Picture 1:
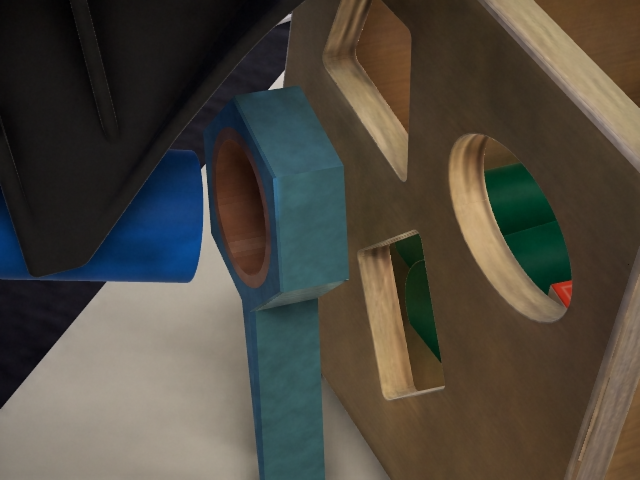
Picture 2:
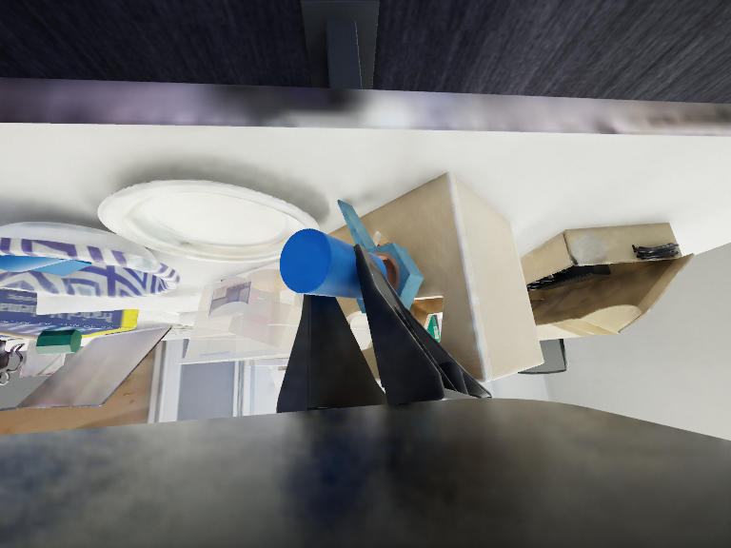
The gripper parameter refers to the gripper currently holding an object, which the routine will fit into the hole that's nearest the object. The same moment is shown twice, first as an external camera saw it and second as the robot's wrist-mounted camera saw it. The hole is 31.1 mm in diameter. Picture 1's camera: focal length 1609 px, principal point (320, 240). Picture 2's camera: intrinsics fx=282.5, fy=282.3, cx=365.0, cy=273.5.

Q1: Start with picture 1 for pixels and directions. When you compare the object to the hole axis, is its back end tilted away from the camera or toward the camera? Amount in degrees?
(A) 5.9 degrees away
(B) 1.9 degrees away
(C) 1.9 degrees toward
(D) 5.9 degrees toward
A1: A
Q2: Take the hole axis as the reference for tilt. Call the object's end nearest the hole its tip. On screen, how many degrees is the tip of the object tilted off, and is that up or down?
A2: 12.0°, down
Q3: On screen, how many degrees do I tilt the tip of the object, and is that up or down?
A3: 12.0°, up
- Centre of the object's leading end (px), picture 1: (191, 216)
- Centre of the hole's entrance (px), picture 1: (240, 207)
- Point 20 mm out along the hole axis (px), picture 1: (155, 223)
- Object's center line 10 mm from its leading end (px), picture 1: (146, 215)
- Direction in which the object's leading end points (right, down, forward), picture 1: [0.97, 0.03, 0.26]
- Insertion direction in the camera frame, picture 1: [0.92, -0.18, 0.36]
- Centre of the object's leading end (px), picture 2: (365, 276)
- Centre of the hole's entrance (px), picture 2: (376, 278)
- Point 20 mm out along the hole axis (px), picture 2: (356, 274)
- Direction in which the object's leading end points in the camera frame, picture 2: [0.45, 0.12, 0.88]
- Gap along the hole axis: 11.6 mm
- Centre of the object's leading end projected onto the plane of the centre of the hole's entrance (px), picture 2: (376, 278)
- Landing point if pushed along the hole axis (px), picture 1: (240, 207)
